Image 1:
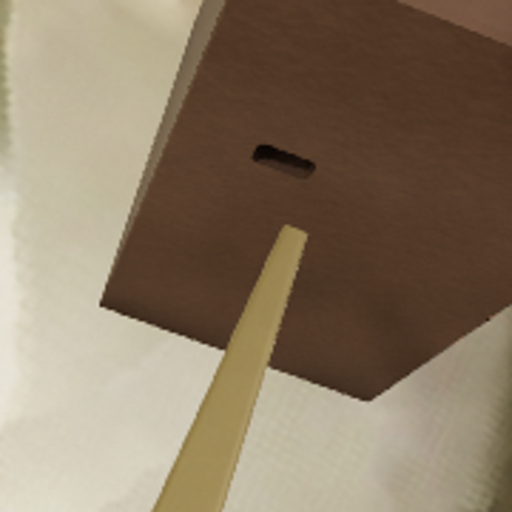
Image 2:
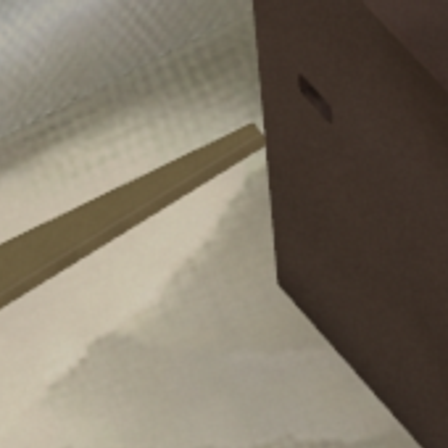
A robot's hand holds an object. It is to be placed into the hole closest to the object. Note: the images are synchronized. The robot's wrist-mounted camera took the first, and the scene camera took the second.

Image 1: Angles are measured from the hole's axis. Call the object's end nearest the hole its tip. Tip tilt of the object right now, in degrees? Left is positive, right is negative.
-4°
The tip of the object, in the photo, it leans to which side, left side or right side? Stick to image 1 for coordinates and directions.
right
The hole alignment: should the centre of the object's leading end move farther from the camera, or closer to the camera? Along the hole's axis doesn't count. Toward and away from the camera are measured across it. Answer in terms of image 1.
farther
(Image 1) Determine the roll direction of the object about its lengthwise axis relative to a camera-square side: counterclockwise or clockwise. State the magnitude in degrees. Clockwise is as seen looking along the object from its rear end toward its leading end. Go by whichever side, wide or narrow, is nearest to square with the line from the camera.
8 degrees clockwise
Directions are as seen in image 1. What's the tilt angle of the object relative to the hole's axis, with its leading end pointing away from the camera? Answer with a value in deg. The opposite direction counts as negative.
1
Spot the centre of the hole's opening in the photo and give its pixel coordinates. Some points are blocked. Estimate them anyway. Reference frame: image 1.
(283, 161)
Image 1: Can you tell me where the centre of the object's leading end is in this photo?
(294, 232)
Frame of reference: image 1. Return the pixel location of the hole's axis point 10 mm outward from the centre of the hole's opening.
(257, 248)
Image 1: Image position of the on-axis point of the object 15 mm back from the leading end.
(241, 370)
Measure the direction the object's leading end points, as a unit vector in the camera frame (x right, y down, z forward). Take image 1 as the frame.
[0.36, -0.90, 0.26]
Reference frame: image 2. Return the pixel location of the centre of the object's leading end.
(259, 133)
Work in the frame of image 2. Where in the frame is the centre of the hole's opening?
(315, 99)
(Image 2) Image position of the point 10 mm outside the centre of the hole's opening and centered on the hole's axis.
(243, 145)
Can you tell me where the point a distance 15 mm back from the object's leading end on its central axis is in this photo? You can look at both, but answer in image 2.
(141, 198)
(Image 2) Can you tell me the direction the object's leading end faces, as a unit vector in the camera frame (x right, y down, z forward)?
[0.85, -0.50, 0.19]
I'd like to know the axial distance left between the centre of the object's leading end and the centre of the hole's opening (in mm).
9.1
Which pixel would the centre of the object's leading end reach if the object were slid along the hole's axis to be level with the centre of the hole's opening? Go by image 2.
(326, 91)
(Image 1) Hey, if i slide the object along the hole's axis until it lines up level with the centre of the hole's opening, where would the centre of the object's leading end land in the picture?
(318, 150)
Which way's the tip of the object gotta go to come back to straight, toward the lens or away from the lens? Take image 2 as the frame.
Away
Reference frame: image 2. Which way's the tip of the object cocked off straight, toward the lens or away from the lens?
Toward
